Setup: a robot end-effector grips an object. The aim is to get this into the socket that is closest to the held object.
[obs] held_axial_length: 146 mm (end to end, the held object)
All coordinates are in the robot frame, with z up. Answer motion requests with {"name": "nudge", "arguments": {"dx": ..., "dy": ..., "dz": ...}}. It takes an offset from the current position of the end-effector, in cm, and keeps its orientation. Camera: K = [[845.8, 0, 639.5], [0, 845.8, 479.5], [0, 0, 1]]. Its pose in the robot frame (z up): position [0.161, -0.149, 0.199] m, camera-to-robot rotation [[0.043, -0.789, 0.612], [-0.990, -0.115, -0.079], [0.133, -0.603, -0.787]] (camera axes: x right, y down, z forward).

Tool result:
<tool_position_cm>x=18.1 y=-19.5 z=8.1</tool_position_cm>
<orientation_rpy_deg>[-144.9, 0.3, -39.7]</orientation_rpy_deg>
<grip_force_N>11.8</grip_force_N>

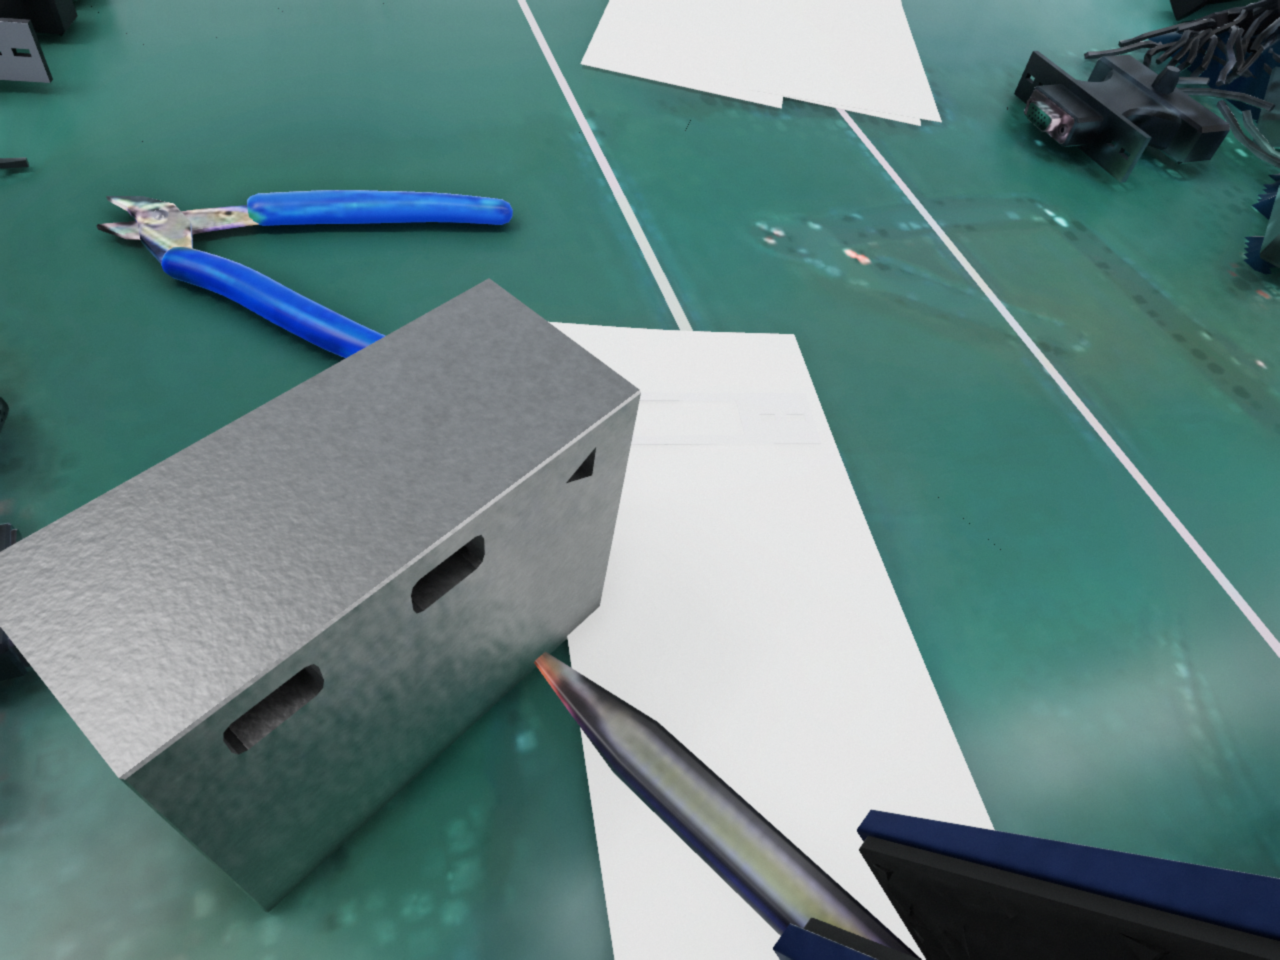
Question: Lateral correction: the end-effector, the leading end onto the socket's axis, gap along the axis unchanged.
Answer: {"name": "nudge", "arguments": {"dx": 0.0, "dy": 0.0, "dz": -0.2}}
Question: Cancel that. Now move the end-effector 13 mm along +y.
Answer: {"name": "nudge", "arguments": {"dx": 0.0, "dy": 1.3, "dz": 0.0}}
